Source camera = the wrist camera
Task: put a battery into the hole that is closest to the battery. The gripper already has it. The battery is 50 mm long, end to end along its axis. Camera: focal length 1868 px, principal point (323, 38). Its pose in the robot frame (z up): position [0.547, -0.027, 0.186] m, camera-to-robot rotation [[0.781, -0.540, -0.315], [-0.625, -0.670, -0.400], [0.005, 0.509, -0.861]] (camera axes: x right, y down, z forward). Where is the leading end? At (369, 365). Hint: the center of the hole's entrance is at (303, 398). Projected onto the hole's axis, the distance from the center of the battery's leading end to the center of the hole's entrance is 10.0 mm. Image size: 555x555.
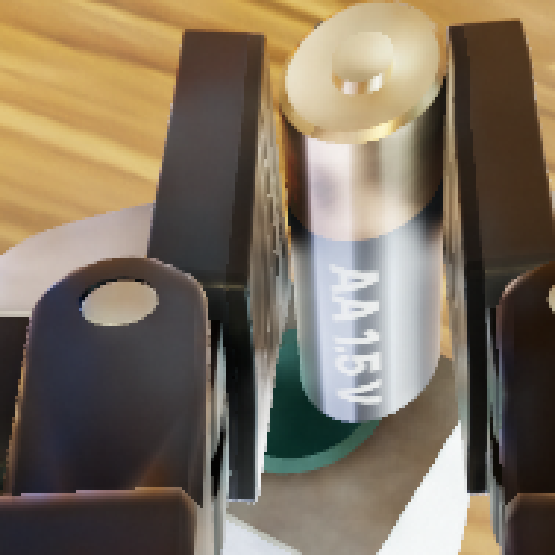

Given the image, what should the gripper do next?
Tilt the battery's rear end 3.7 deg right and 4.2 deg away from the camera, pivoting on its leading end. Move the battery 6.7 mm left and 1.9 mm away from the camera. Then slide it straight in.
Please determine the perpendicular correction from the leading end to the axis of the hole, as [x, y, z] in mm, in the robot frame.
[-4.5, 4.7, -2.3]
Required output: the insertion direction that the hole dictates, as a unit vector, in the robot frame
[-0.63, -0.73, -0.27]
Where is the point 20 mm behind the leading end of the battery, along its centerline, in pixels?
(367, 257)
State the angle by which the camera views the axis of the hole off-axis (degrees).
33.0
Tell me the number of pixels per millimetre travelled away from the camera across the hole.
8.0
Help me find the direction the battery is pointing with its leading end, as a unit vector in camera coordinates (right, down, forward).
[0.03, 0.64, 0.77]
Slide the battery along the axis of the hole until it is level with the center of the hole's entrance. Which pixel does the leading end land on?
(364, 418)
